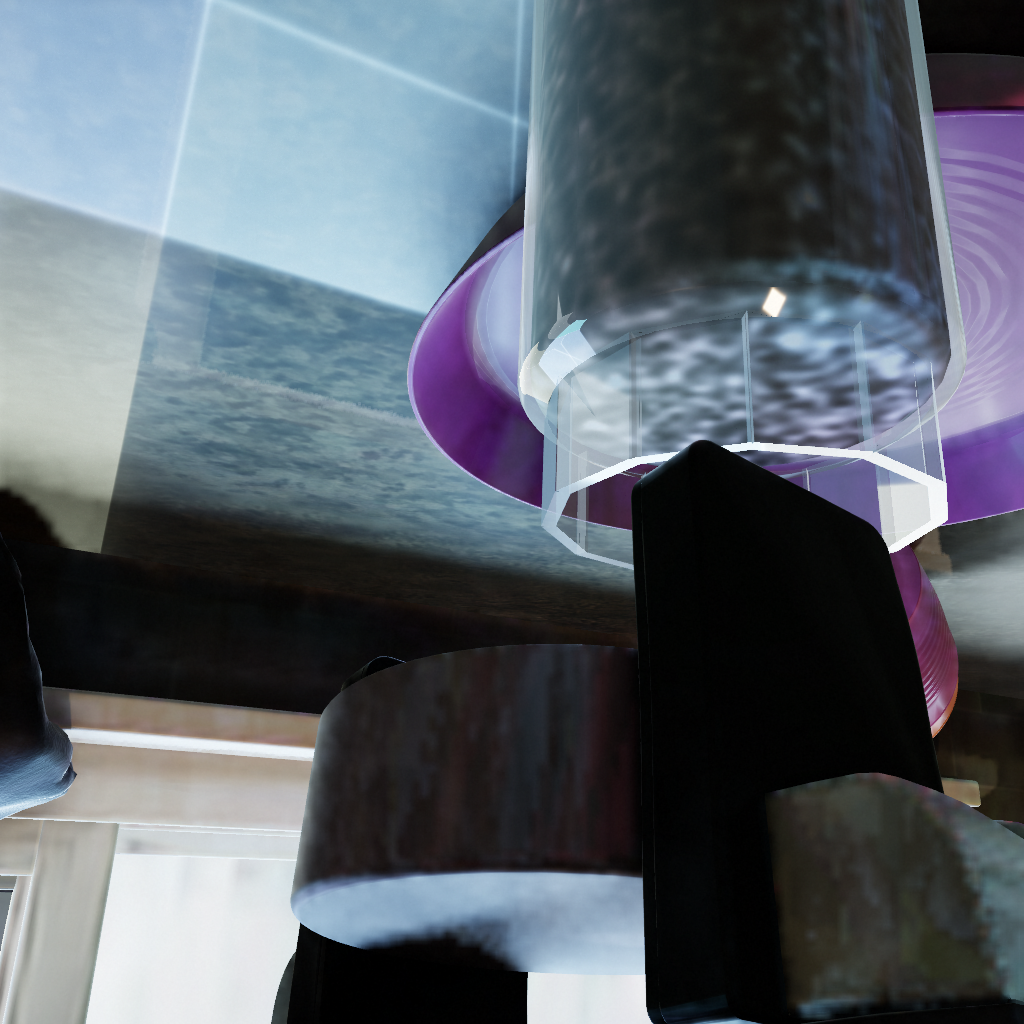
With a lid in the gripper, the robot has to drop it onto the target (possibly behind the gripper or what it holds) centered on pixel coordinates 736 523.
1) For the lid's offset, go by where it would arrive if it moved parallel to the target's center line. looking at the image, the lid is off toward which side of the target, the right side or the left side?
the left side
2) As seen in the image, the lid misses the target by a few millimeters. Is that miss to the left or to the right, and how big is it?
To the left, 16 mm
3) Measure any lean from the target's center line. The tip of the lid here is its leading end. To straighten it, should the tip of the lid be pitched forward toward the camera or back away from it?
The tip should be pitched forward toward the camera.
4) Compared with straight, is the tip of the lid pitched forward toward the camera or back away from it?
The tip is pitched back away from the camera.
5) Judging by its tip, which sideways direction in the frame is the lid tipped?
Left
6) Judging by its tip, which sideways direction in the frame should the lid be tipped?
Right
